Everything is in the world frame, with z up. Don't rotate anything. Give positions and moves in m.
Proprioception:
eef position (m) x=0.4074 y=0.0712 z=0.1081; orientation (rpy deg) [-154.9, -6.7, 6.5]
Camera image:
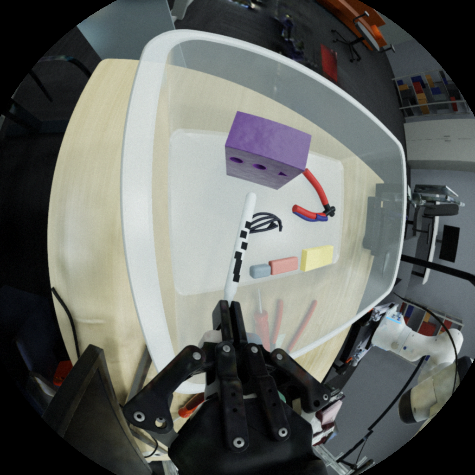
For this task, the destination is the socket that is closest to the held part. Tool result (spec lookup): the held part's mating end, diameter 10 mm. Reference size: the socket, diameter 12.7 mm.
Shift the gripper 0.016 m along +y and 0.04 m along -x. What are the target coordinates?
x=0.3674 y=0.0872 z=0.1081
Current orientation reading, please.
[-154.9, -6.7, 6.5]
